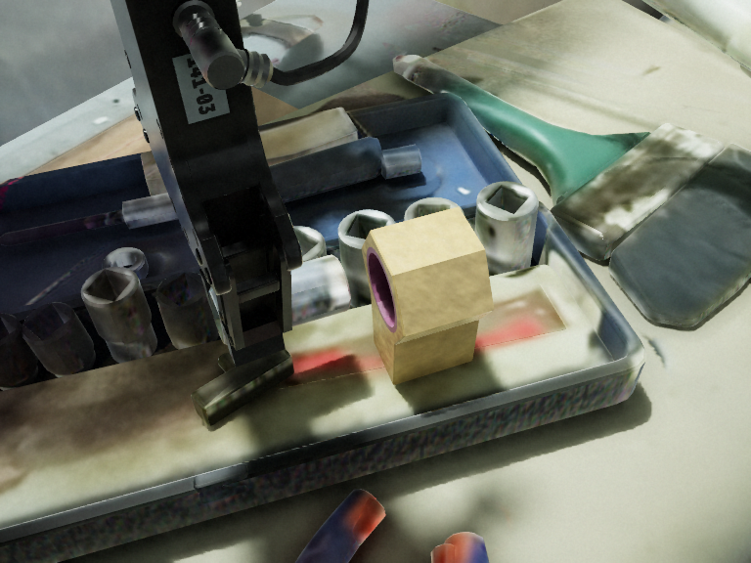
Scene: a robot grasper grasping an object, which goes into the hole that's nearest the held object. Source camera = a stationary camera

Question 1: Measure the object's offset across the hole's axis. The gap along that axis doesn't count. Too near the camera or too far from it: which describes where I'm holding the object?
Too far from it.
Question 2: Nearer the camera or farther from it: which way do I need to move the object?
Nearer the camera.
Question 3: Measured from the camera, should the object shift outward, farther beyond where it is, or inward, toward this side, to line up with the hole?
Inward
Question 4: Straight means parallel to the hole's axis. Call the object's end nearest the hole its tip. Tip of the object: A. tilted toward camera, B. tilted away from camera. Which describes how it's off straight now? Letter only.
B
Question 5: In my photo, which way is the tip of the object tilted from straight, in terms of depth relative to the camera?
Away from the camera
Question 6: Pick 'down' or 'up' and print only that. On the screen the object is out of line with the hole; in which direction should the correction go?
down
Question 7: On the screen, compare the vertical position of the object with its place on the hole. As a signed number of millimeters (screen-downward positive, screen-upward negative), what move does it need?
+6.5 mm
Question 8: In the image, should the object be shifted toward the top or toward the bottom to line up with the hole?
Toward the bottom
